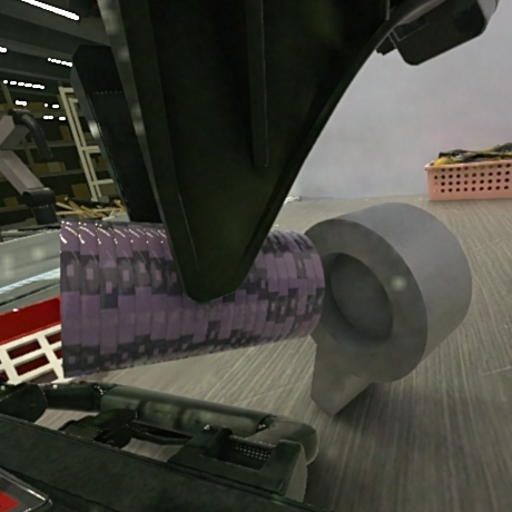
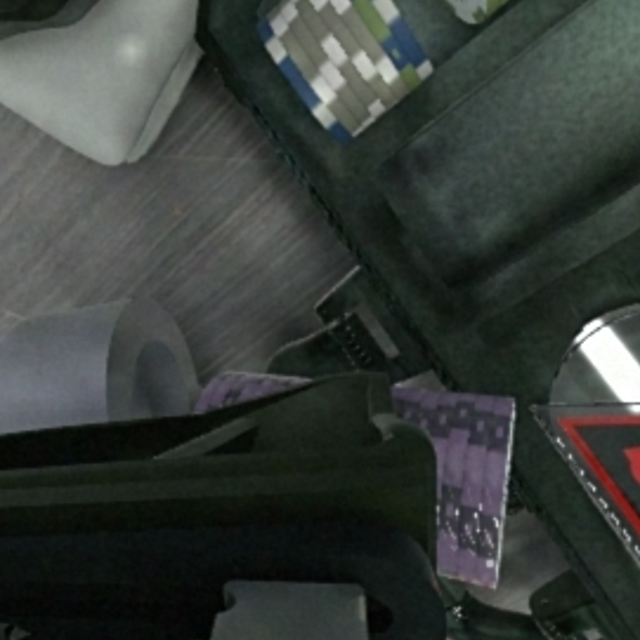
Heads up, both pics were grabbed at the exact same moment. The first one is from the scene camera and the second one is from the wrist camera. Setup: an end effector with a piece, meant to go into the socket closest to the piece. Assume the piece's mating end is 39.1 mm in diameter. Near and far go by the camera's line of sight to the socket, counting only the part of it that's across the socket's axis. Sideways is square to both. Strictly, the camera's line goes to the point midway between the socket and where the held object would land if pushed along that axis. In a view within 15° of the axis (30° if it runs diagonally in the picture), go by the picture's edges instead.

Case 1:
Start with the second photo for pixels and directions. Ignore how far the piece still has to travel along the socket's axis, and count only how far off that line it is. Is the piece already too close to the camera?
Yes
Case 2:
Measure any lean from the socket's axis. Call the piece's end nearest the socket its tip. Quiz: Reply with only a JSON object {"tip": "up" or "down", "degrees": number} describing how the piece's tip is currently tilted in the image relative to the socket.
{"tip": "up", "degrees": 13}
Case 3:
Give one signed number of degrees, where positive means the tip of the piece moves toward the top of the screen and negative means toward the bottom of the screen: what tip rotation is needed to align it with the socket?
-13
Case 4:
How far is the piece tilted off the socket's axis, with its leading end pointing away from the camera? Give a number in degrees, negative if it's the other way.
12
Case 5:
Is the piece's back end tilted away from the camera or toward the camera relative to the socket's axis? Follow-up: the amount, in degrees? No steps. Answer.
toward, 12°
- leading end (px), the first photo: x=292, y=284
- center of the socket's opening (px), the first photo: x=346, y=304
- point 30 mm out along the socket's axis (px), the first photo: x=290, y=336
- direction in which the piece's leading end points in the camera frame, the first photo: [0.81, -0.01, 0.58]
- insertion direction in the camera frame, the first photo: [0.71, -0.29, 0.64]
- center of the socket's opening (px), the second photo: x=165, y=410
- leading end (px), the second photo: x=223, y=443
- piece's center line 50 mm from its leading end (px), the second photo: x=420, y=476
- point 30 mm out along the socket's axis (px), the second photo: x=262, y=398
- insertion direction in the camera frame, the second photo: [-0.94, 0.13, 0.30]
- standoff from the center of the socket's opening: 20.4 mm
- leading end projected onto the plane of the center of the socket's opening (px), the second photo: x=153, y=450
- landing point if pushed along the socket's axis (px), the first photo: x=330, y=268
